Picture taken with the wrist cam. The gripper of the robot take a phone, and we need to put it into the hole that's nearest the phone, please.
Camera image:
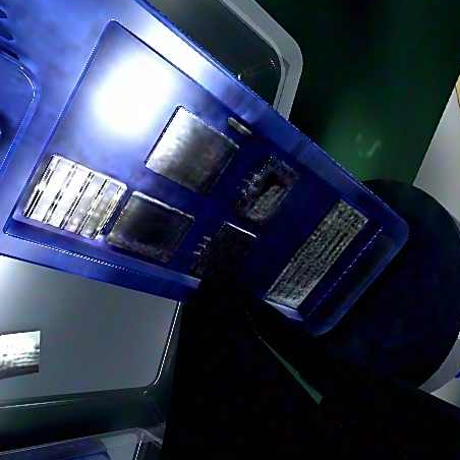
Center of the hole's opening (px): [352, 286]
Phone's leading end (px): [359, 278]
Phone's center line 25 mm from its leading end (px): [316, 256]
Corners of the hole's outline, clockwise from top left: [384, 218], [412, 241], [321, 352], [302, 324]
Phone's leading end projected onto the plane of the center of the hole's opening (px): [363, 279]

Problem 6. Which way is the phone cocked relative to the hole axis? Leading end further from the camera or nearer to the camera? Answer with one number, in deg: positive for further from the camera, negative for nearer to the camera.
-5

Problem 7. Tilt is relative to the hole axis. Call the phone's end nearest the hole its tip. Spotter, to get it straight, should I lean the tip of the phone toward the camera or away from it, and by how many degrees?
Away from the camera, 5°

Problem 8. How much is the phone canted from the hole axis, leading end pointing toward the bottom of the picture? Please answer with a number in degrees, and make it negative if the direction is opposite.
6

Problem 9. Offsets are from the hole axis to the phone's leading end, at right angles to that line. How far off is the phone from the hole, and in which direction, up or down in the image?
4.0 mm up

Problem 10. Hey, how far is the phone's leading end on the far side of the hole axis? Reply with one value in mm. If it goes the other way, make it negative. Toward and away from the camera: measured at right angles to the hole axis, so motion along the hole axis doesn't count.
-4.1

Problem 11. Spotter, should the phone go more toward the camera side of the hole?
No
